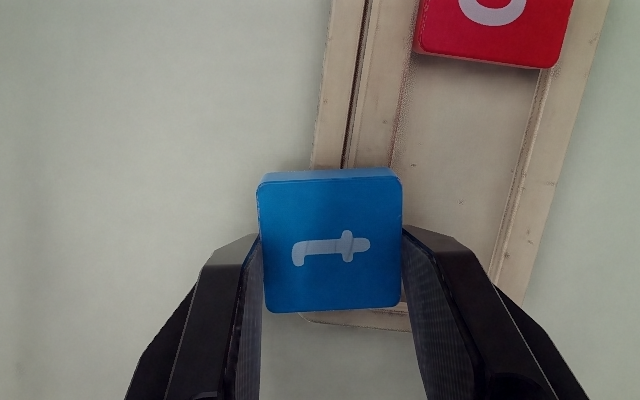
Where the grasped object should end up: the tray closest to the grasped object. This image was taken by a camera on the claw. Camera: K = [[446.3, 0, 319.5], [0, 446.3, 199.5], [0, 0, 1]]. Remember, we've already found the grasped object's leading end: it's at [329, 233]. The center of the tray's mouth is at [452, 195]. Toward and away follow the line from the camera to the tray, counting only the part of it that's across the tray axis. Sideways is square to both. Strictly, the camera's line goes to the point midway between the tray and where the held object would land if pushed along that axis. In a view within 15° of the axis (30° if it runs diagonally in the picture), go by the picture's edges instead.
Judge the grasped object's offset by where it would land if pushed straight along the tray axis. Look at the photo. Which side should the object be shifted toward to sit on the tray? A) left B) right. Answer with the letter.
B

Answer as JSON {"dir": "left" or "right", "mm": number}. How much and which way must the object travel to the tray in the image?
{"dir": "right", "mm": 30.8}

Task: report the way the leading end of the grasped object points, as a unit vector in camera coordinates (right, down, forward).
[-0.03, -0.29, 0.96]

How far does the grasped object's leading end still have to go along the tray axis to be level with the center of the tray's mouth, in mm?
4.9 mm

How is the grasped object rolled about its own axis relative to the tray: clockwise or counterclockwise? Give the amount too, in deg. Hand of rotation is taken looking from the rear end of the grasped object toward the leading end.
Counterclockwise, 10°

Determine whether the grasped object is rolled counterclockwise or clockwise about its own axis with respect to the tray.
Counterclockwise

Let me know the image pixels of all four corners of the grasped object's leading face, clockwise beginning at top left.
[258, 172], [395, 166], [394, 288], [269, 295]

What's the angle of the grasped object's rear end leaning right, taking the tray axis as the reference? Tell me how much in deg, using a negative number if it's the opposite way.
0

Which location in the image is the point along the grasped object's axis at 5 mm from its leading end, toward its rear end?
[330, 240]

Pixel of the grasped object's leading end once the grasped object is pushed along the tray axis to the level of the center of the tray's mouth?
[328, 226]

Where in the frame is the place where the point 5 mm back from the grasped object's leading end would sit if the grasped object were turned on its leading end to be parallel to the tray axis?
[330, 240]

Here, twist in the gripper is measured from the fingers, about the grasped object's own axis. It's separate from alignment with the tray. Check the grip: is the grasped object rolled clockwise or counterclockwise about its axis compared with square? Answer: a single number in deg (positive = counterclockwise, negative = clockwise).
1
